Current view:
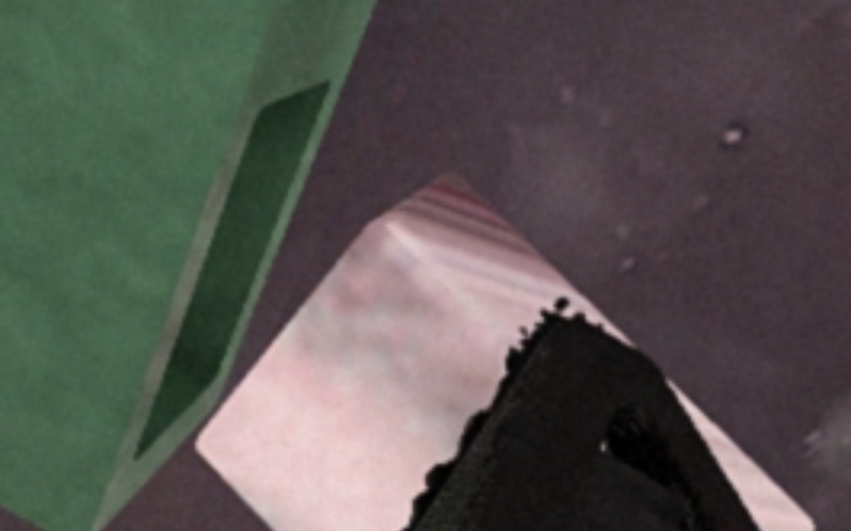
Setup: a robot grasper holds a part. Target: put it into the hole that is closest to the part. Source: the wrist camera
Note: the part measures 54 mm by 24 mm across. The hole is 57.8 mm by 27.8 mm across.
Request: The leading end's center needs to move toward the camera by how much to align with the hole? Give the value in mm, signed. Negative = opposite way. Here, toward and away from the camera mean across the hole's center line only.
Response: -1
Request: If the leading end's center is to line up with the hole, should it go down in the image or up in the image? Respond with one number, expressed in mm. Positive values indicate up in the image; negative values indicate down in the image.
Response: 0
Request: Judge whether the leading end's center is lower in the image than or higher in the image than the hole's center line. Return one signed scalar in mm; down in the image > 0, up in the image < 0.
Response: 0
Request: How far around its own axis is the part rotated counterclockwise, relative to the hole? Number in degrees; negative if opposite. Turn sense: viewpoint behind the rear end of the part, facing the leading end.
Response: 11
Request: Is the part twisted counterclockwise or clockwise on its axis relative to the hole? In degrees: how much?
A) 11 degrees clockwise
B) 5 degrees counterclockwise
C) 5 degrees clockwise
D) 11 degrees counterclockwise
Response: D
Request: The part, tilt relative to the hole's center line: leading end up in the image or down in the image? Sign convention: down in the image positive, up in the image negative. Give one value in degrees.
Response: -18
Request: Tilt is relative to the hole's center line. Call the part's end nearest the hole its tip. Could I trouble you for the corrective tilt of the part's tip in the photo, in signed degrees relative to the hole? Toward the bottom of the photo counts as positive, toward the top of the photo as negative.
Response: +18°
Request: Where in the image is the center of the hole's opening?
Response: (232, 270)
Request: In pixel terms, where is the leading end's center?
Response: (314, 312)
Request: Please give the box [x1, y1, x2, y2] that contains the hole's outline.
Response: [130, 78, 333, 466]
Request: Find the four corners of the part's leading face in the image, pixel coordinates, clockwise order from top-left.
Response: (367, 220), (453, 164), (278, 373), (187, 446)
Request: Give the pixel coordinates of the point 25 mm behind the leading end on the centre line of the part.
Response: (436, 436)
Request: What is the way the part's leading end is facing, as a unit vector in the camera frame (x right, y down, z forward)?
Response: [-0.71, -0.70, 0.08]
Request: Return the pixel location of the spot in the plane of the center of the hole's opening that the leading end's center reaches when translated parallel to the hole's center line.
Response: (231, 269)
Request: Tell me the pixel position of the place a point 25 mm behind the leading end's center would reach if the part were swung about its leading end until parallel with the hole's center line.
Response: (467, 392)
